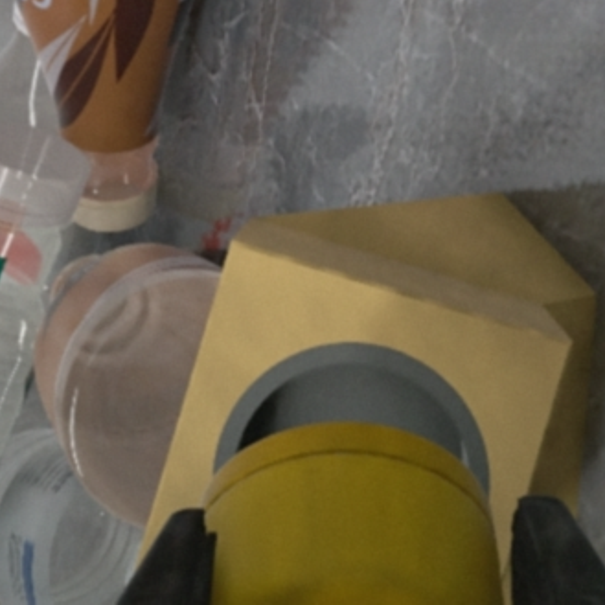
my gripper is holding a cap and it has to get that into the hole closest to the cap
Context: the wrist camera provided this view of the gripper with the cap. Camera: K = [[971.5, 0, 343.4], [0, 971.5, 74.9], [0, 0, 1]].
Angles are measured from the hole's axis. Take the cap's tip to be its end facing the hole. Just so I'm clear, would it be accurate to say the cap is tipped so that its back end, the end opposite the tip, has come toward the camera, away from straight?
No
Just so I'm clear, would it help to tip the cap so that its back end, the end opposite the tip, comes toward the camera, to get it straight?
Yes
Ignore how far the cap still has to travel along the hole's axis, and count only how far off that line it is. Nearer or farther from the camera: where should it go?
farther
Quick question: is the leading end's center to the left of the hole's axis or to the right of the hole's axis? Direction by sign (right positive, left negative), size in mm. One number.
-0.6
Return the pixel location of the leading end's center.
(344, 529)
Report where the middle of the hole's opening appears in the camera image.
(351, 481)
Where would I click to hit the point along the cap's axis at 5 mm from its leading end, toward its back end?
(344, 573)
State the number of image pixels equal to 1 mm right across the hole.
7.1
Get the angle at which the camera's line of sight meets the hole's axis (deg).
22
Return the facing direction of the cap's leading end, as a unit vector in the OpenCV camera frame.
[0.00, -0.43, 0.90]
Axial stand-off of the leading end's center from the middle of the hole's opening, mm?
36.7 mm
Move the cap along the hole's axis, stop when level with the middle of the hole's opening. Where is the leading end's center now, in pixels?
(348, 411)
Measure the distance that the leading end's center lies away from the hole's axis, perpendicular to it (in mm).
9.8
